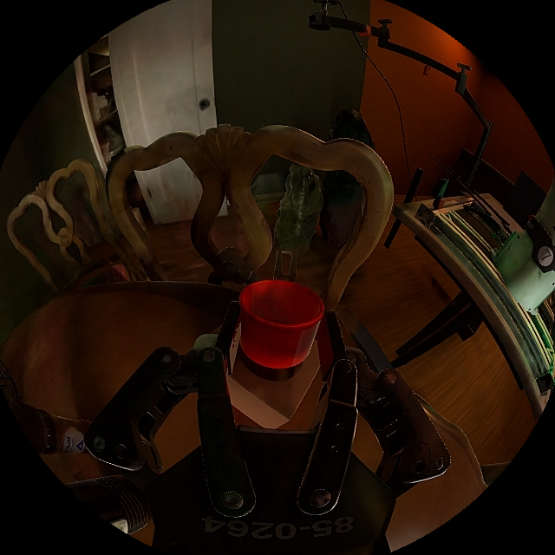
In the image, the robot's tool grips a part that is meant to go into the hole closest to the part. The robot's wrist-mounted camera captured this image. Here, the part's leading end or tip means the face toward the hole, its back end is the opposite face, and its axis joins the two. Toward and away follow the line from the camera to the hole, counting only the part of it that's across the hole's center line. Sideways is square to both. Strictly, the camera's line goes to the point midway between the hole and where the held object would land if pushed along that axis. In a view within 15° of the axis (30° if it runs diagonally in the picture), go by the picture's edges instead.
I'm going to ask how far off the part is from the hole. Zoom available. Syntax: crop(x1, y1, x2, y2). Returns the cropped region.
crop(200, 280, 330, 410)
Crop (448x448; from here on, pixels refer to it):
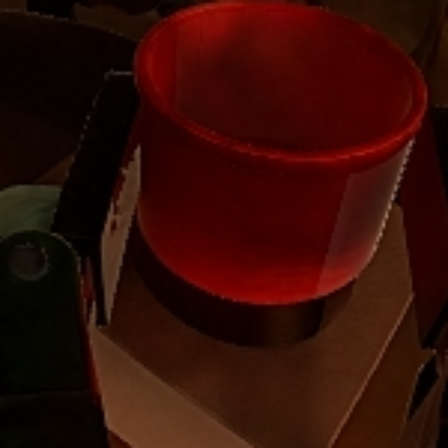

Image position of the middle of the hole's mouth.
(244, 238)

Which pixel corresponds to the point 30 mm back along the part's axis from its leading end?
(278, 91)

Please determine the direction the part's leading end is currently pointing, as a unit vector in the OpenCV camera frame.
[-0.12, 0.89, 0.43]

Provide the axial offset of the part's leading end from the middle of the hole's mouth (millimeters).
8 mm

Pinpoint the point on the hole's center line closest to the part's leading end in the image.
(257, 217)

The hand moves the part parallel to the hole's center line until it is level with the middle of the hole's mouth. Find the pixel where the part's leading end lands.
(246, 233)

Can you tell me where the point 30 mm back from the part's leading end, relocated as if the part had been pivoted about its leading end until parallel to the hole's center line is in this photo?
(318, 115)

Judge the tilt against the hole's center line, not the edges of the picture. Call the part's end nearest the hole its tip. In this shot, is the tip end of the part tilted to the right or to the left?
It's tilted to the right.

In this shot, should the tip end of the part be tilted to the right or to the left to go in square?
It should be tilted to the left.

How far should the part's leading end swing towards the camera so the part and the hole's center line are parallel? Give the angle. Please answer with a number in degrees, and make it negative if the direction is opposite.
-3

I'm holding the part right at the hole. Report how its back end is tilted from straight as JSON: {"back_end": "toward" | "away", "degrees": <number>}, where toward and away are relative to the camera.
{"back_end": "away", "degrees": 3}
